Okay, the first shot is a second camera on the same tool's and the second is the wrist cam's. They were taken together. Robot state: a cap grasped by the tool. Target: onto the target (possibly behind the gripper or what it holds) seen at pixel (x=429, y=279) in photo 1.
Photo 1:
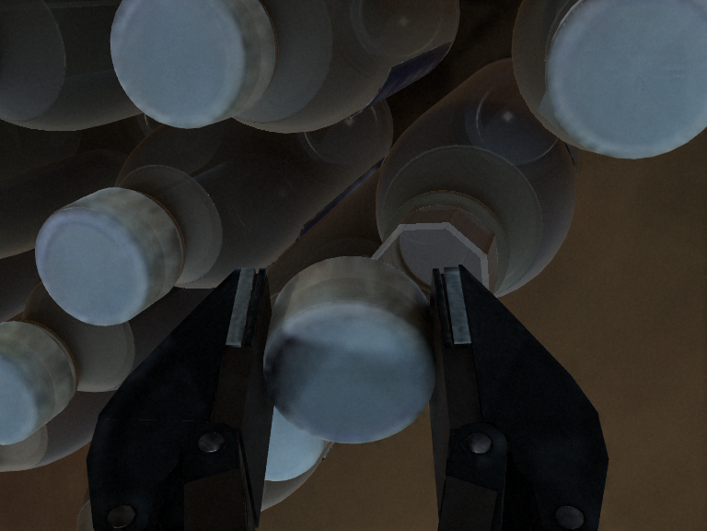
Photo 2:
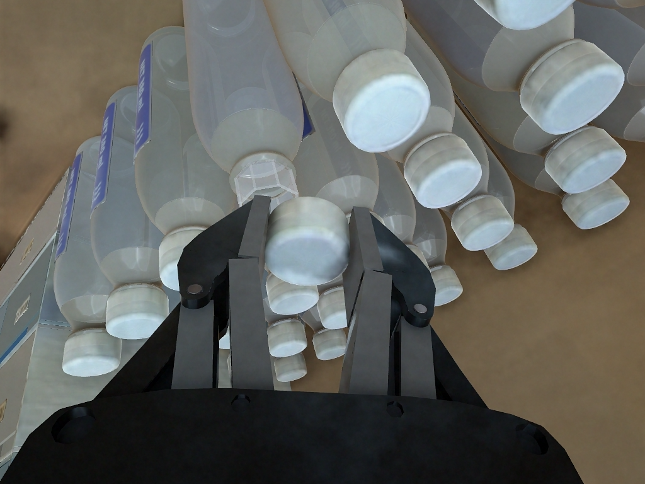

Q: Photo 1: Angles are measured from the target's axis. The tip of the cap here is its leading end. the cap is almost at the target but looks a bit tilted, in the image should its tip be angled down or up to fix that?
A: its tip should be angled down.
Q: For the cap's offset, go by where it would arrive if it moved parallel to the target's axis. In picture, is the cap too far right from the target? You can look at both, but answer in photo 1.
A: No
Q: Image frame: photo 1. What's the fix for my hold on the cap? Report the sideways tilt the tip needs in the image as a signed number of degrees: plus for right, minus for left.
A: 15°
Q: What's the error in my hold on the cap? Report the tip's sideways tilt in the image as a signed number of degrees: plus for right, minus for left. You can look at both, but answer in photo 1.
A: -15°
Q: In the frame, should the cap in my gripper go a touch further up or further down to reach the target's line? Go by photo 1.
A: up
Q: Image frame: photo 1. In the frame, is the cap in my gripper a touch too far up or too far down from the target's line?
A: down
